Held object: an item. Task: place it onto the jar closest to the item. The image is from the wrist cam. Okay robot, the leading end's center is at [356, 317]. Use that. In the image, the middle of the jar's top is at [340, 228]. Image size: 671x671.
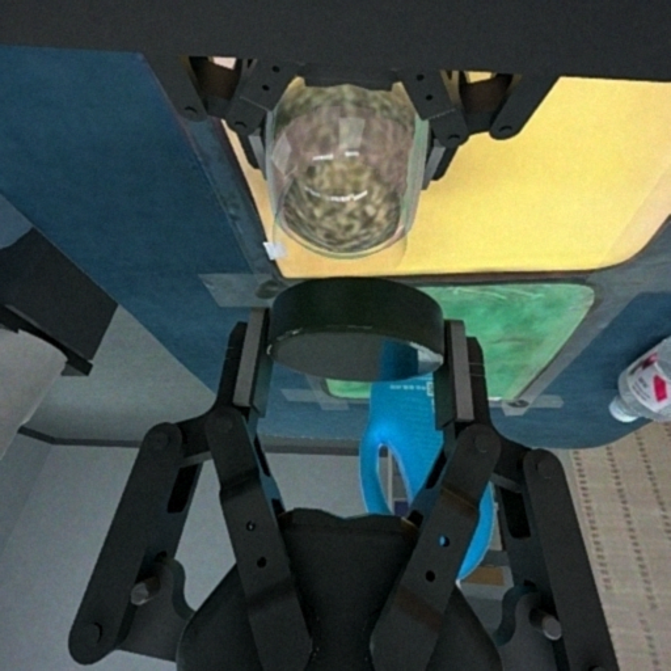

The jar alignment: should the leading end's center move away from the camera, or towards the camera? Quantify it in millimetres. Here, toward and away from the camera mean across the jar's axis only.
0.7 mm away

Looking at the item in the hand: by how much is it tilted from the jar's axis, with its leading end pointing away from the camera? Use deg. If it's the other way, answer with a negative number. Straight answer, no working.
-10.6

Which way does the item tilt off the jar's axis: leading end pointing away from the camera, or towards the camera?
Towards
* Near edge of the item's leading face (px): [362, 274]
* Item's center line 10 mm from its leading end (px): [354, 341]
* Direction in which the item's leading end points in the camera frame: [0.07, -0.93, 0.35]
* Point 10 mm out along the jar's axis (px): [339, 244]
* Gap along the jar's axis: 48.9 mm
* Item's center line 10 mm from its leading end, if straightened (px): [355, 339]
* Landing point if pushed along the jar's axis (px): [360, 228]
